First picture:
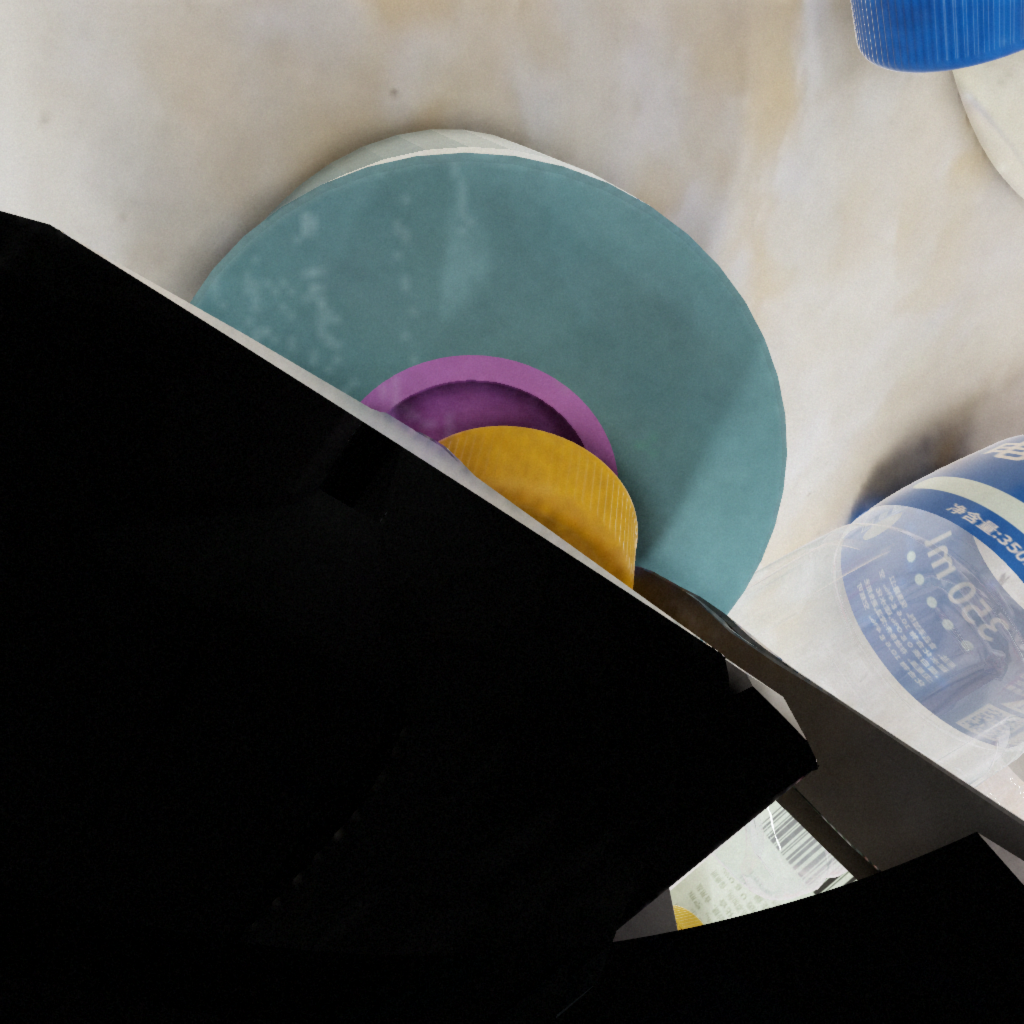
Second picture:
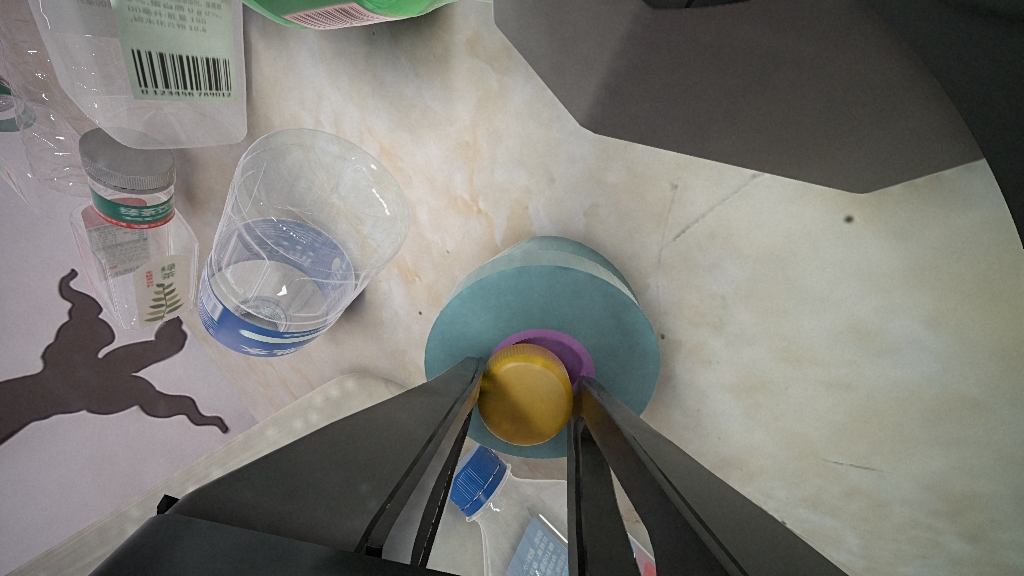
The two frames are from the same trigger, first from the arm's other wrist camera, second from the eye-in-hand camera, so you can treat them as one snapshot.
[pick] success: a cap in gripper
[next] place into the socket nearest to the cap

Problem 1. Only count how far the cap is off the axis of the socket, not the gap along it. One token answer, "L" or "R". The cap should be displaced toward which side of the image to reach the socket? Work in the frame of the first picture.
L

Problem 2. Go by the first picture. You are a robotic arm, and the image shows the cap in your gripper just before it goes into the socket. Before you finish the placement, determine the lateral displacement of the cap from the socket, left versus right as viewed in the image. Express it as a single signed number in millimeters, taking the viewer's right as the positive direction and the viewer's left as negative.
+5 mm

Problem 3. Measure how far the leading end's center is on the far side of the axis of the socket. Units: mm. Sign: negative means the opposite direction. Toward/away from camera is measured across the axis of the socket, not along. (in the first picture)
2

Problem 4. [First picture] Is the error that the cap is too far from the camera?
Yes

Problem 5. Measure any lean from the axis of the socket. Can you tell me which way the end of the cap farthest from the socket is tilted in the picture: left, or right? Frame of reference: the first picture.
Left

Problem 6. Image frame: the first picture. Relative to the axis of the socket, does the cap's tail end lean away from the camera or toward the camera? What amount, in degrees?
Away, 13°

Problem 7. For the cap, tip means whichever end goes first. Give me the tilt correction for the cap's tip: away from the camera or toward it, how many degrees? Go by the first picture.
Away from the camera, 13°
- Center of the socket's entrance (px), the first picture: (473, 497)
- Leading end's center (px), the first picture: (514, 527)
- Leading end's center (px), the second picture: (524, 387)
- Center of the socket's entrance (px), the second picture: (539, 376)
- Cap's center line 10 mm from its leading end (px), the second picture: (525, 401)
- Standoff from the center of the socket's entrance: 5 mm
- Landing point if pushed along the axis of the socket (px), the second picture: (524, 377)
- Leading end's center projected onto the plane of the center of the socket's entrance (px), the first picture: (513, 508)
